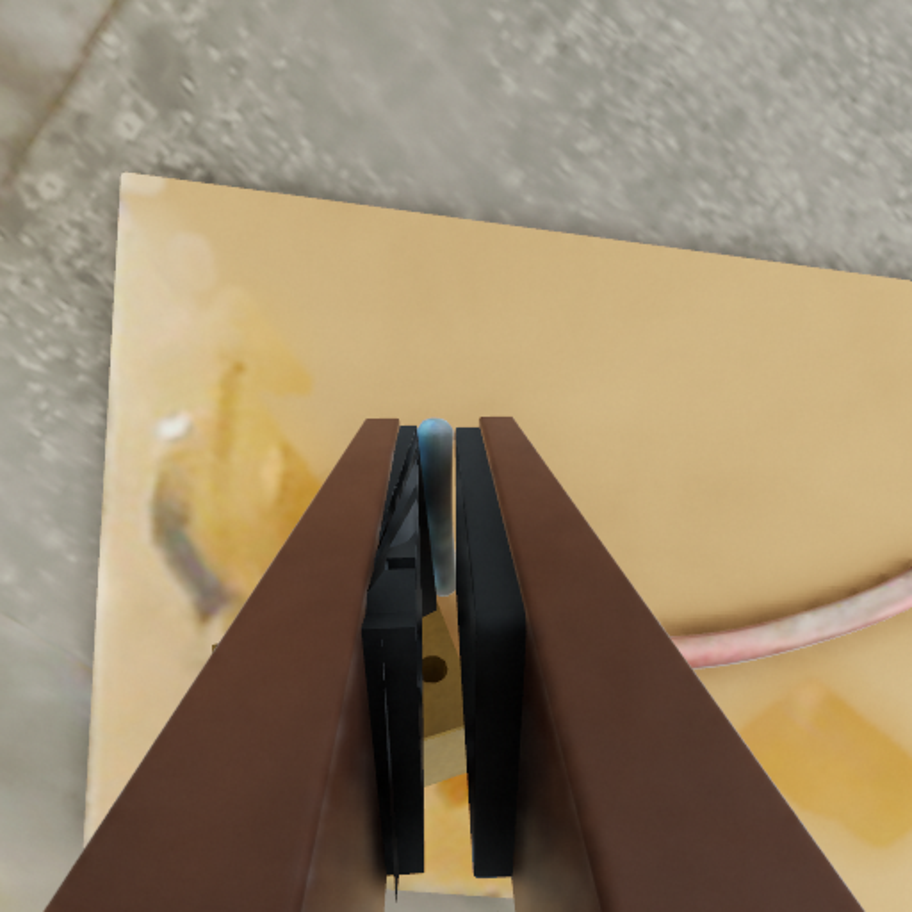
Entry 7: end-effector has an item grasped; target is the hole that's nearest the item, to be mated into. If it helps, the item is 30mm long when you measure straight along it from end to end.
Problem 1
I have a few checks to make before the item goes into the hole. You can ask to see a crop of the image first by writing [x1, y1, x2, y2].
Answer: [250, 410, 640, 800]
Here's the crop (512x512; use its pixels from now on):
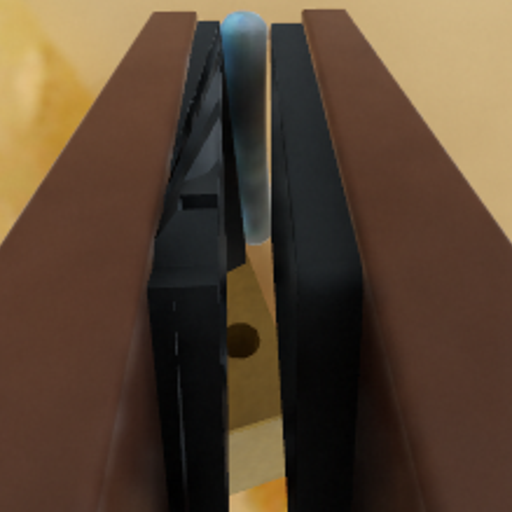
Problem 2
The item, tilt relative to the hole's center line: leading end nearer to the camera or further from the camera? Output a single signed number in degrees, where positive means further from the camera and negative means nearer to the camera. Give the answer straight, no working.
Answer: -4
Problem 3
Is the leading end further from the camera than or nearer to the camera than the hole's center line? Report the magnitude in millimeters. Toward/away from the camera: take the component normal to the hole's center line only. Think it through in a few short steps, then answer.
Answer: Leading end at (254, 236), hole at (239, 340)
Gap along the axis ≈ 25.3 mm
Pushed straight in, it lands at (238, 352)
Its miss has a component of 11.5 px nearer to the camera
Scale that way ≈ 6.5 px/mm
Offset = 11.5 / 6.5 = 1.8 mm
Final answer: nearer, 1.8 mm
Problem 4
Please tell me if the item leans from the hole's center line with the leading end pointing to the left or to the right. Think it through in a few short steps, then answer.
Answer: Leading end at (254, 236)
30 mm back along its center line: (243, 16)
If it were straight, that would be at (283, 30)
The difference has a component of 42.2 px to the left
At about 10.47 px/mm, that's 42.2 / 10.47 = 4.0 mm
Its back end leans asin(4.0 / 30) = 8° that way, so its leading end points to the right
Final answer: right
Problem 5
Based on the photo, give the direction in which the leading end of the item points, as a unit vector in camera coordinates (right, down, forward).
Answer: [0.02, 0.85, 0.53]
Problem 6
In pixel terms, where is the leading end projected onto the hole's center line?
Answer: (255, 225)
